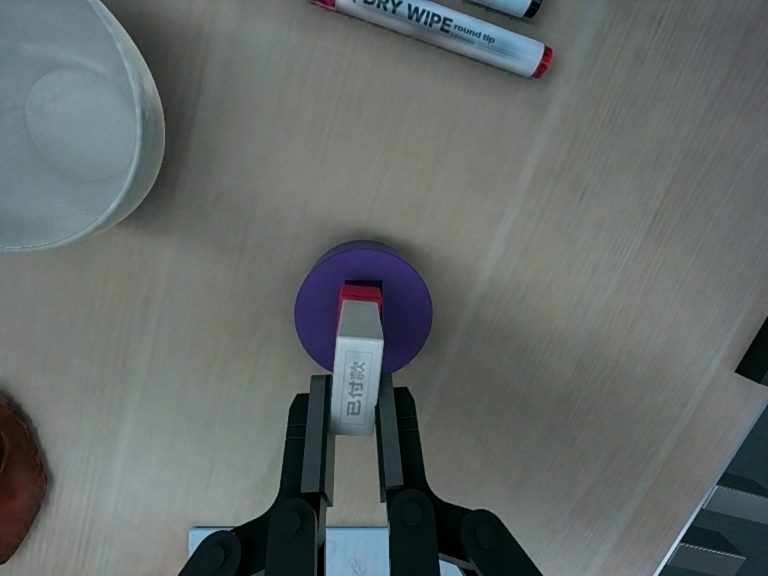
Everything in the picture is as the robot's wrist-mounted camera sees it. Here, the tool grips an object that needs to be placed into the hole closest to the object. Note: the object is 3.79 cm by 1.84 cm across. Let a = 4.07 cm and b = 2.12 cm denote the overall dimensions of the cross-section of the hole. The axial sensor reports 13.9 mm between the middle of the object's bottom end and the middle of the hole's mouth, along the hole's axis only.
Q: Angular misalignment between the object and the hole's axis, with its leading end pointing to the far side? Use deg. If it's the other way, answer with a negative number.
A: +1

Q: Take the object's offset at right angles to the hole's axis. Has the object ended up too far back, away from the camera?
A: No

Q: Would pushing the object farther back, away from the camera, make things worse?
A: No

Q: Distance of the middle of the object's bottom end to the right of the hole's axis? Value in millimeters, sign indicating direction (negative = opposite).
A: -3.8

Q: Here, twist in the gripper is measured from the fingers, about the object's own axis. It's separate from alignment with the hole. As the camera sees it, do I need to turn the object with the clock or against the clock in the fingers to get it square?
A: against

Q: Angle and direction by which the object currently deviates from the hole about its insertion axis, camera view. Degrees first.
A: 6° clockwise

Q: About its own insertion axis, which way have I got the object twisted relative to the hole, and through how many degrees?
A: Clockwise, through 6 degrees.

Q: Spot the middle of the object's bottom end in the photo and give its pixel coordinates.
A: [357, 322]

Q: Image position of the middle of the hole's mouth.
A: [364, 317]

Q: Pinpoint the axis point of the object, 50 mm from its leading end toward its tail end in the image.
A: [356, 366]

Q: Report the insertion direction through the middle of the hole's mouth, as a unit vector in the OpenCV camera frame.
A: [-0.08, -0.25, 0.97]

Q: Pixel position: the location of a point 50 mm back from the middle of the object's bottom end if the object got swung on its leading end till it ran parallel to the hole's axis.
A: [357, 369]

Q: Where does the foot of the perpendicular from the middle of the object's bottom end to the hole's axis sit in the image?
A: [365, 326]

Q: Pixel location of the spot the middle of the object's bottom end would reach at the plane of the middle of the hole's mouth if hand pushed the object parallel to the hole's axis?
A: [357, 314]
